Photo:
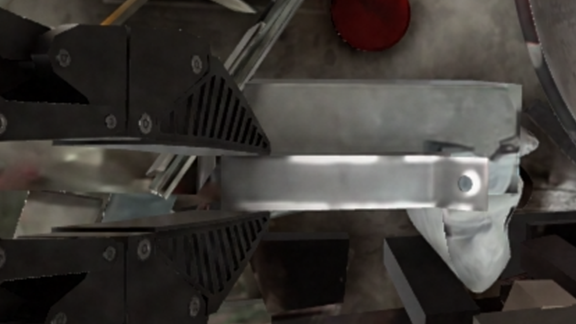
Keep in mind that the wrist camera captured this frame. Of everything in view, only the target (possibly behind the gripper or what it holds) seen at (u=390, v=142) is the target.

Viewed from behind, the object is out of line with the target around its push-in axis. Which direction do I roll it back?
Counterclockwise
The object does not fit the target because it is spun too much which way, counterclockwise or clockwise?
clockwise
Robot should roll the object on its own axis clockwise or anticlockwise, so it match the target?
anticlockwise
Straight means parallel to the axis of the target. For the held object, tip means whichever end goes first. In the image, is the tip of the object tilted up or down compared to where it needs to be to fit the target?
down
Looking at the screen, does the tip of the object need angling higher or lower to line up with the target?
Higher
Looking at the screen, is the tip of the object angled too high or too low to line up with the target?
Too low
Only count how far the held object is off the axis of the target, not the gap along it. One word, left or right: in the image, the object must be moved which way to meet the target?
right
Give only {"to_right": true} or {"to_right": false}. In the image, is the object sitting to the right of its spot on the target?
{"to_right": false}
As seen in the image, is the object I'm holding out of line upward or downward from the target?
downward
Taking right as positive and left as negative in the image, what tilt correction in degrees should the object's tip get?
3°
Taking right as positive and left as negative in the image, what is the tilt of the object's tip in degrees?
-3°
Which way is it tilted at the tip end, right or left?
left
